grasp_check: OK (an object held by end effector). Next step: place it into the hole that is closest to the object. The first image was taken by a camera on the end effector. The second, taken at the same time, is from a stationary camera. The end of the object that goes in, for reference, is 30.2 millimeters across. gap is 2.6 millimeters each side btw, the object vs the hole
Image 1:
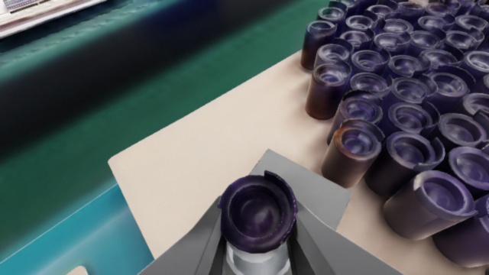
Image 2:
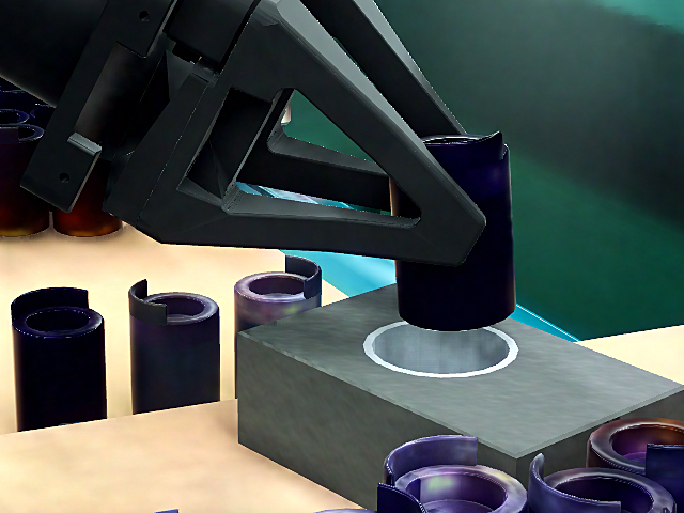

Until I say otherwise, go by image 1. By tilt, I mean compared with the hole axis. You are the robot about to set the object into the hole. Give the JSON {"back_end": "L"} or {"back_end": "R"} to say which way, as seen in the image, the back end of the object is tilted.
{"back_end": "R"}

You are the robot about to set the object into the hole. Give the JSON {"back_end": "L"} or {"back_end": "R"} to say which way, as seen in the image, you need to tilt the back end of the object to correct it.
{"back_end": "L"}

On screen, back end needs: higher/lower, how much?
Higher, 4.6°

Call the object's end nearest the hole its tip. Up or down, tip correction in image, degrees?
Down 4.6°

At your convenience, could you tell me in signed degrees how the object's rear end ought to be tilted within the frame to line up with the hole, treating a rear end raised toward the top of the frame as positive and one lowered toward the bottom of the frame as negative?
+4.6°

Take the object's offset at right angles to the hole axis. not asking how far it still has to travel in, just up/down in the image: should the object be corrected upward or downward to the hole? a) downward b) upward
a

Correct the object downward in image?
Yes

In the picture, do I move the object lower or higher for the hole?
Move it lower in the picture.

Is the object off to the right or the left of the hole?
It's off to the left.

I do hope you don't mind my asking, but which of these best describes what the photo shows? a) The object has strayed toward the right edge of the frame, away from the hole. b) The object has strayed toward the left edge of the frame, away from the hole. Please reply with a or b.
b

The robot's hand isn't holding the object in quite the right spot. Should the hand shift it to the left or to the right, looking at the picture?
It should shift it to the right.
